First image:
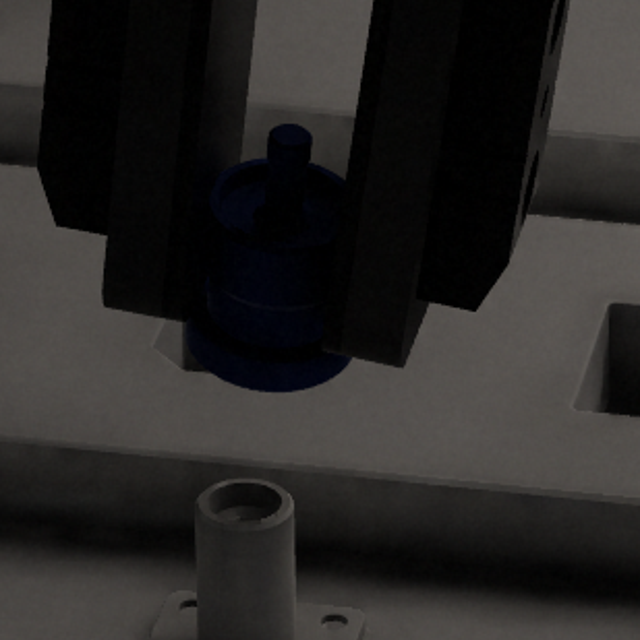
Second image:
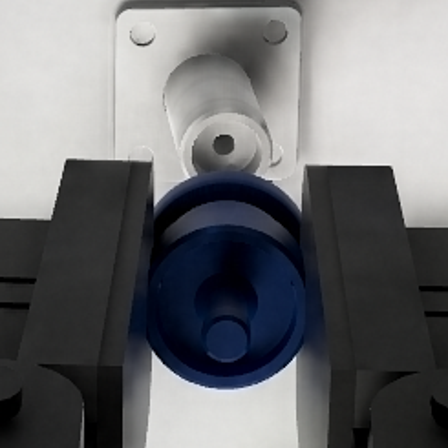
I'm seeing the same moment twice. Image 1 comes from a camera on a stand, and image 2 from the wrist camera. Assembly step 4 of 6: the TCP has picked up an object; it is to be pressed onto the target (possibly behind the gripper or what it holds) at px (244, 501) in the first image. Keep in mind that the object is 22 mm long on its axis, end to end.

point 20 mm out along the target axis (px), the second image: (257, 246)
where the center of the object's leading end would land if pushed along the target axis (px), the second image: (207, 188)

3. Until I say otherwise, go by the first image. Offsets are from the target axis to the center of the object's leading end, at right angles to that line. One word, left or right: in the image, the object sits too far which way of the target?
right

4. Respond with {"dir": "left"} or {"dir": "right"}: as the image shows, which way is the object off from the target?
{"dir": "right"}
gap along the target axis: 13.8 mm

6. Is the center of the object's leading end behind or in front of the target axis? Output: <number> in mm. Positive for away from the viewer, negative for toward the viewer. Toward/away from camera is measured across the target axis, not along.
2.8

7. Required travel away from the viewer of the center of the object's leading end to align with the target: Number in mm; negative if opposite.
-2.8
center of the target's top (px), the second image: (226, 153)

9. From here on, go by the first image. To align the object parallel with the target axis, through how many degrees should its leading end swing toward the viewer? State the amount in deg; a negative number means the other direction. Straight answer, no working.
9
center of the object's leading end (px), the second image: (225, 252)
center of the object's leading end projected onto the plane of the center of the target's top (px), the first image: (272, 484)
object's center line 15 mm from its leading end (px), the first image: (284, 199)
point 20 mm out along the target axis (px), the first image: (240, 294)
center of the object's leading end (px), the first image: (269, 342)

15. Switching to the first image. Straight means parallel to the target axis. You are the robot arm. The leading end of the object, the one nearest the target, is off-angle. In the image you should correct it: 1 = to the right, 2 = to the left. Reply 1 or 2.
1
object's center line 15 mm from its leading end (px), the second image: (226, 310)

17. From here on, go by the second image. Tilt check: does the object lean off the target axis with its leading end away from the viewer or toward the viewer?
away

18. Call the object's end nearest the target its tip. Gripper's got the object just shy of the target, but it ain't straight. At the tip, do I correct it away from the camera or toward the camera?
Toward
